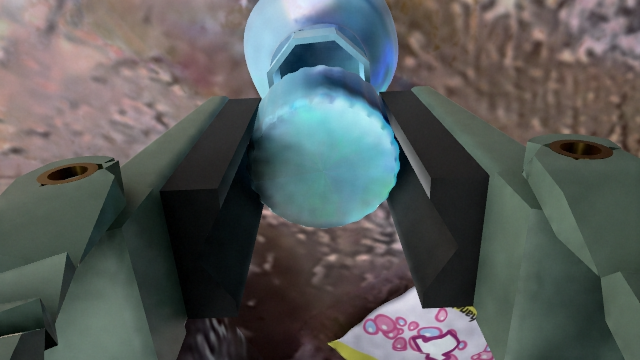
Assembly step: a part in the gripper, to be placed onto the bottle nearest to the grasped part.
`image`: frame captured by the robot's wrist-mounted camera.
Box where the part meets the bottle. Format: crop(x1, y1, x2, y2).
crop(150, 0, 470, 320)
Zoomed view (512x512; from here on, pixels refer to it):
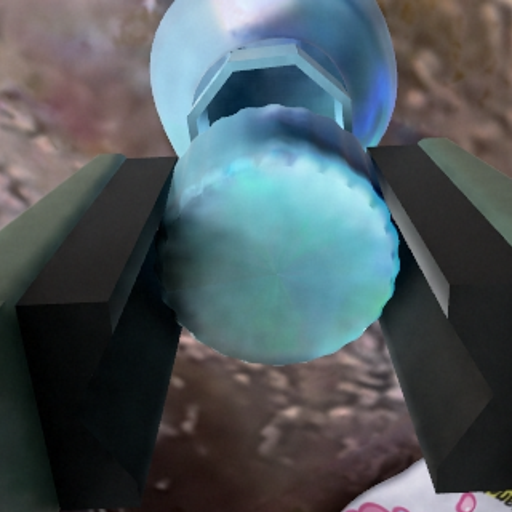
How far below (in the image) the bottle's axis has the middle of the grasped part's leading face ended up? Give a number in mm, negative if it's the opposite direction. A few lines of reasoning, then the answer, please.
Leading end at [275, 207], bottle at [272, 142]
Gap along the axis ≈ 6.4 mm
Pushed straight on, it lands at [274, 194]
Its miss has a component of 52.3 px down in the image
Scale that way ≈ 6.32 px/mm
Offset = 52.3 / 6.32 = 8.3 mm
Answer: +8.3
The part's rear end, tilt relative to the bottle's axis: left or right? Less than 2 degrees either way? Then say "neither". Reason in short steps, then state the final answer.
Leading end at [275, 207]
10 mm back along its center line: [276, 238]
If it were straight, that would be at [275, 230]
The difference has a component of 1.4 px right
At about 7.33 px/mm, that's 1.4 / 7.33 = 0.2 mm
Its rear end leans asin(0.2 / 10) = 1° that way, so its leading end points left
Answer: neither
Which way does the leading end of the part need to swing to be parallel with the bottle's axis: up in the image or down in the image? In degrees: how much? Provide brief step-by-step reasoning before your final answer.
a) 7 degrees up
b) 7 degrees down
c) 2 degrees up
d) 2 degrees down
Leading end at [275, 207]
10 mm back along its center line: [276, 238]
If it were straight, that would be at [275, 230]
The difference has a component of 8.2 px down in the image
At about 6.89 px/mm, that's 8.2 / 6.89 = 1.2 mm
Its rear end leans asin(1.2 / 10) = 7° that way, so its leading end points up in the image
Answer: b
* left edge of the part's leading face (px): [168, 208]
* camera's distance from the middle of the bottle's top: 10.7 cm
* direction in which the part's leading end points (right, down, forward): [-0.02, -0.52, 0.85]
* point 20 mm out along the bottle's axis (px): [272, 178]
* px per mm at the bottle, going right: 6.5
